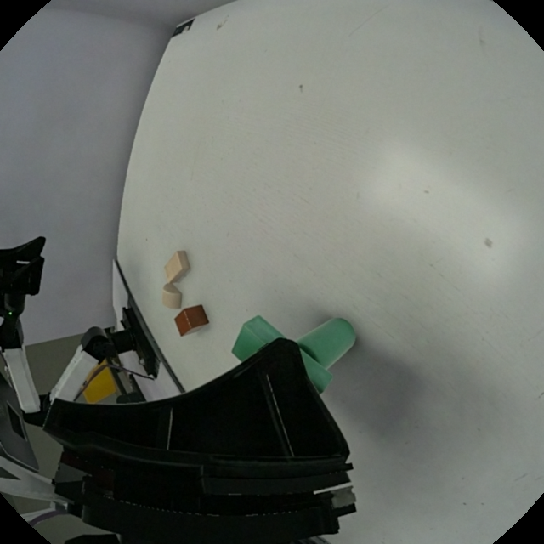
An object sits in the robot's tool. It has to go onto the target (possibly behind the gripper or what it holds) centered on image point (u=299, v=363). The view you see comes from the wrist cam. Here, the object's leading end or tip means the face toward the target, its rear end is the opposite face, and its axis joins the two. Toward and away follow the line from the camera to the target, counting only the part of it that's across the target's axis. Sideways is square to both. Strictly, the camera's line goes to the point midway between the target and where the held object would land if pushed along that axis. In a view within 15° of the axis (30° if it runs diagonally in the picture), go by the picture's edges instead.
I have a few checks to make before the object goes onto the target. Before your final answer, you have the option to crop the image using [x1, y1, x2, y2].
[170, 280, 340, 450]
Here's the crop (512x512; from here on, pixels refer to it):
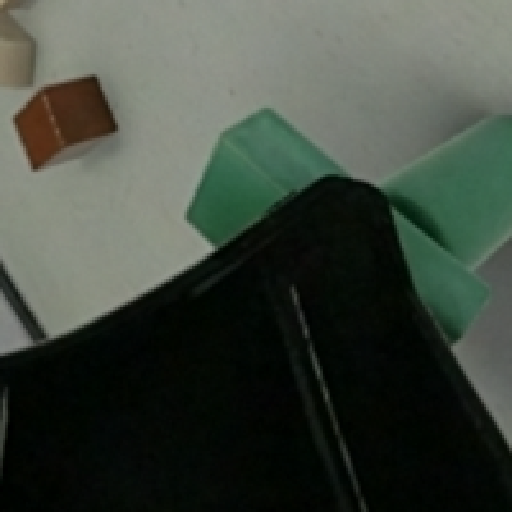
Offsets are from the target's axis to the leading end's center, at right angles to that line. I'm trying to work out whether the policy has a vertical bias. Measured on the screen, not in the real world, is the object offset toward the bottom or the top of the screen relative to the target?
Top
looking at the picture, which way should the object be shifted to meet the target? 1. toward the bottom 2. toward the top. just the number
1
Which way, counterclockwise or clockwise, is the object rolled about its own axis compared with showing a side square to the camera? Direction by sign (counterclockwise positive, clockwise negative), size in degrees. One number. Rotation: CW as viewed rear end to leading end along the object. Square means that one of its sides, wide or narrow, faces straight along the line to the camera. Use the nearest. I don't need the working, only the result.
8
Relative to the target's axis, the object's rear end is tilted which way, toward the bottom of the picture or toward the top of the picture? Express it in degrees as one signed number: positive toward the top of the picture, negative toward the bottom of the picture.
-8
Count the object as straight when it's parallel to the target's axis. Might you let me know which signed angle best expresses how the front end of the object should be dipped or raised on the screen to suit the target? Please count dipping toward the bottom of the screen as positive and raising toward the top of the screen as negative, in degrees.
+8°
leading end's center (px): [350, 236]
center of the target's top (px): [391, 252]
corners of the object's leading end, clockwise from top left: [268, 100], [497, 287], [425, 358], [227, 187]
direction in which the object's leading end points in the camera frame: [0.57, -0.24, 0.79]
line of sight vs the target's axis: 44°
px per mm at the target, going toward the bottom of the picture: 4.4
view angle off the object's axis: 46°
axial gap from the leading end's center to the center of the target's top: 9.5 mm
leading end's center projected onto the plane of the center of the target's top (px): [376, 219]
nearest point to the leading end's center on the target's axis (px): [366, 270]
